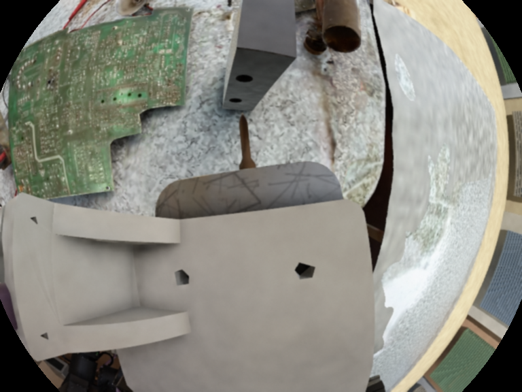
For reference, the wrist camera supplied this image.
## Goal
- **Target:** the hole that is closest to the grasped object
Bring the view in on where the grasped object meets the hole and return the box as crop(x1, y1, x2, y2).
crop(200, 60, 300, 160)
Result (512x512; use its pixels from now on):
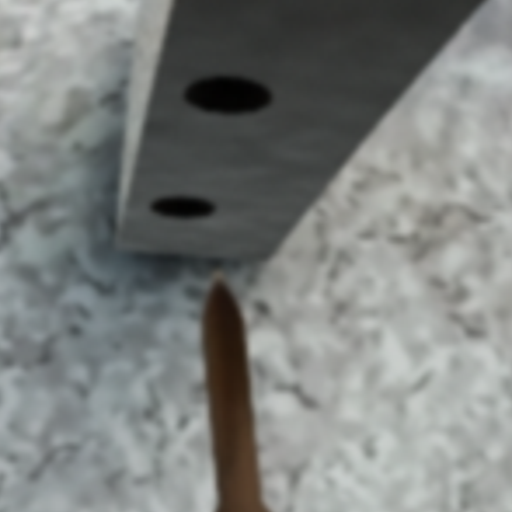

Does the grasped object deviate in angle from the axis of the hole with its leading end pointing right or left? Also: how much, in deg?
8 deg left

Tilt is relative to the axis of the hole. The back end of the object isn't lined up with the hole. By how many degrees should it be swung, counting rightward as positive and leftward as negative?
-8°
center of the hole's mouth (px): [227, 96]
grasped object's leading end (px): [216, 262]
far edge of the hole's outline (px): [226, 114]
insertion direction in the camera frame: [0.04, -0.99, -0.15]
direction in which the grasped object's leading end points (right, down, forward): [-0.10, -0.98, -0.14]

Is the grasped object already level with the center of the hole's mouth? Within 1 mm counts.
no
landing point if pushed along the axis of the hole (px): [227, 95]
